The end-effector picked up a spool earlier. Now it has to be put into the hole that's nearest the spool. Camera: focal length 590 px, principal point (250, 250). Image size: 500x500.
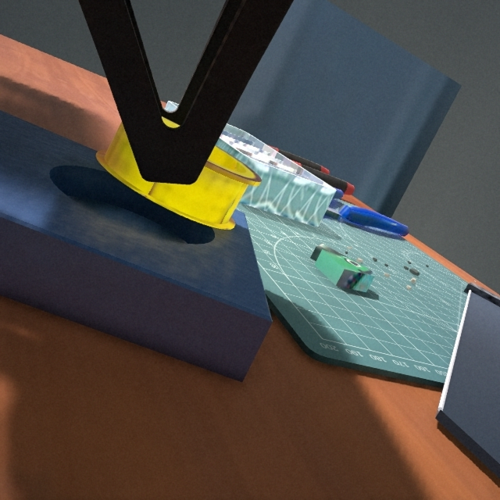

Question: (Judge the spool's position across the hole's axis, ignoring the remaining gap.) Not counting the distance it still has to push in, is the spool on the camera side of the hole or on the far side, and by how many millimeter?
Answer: On the far side, 13.3 mm.
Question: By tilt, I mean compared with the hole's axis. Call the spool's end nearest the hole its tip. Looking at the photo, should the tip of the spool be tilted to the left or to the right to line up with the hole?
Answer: To the right.
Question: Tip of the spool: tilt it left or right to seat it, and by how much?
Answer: Right by 5°
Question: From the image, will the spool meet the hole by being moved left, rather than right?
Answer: Yes
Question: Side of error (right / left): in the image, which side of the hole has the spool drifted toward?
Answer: Right
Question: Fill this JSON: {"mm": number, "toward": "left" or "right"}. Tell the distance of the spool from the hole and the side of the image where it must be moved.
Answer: {"mm": 7.3, "toward": "left"}
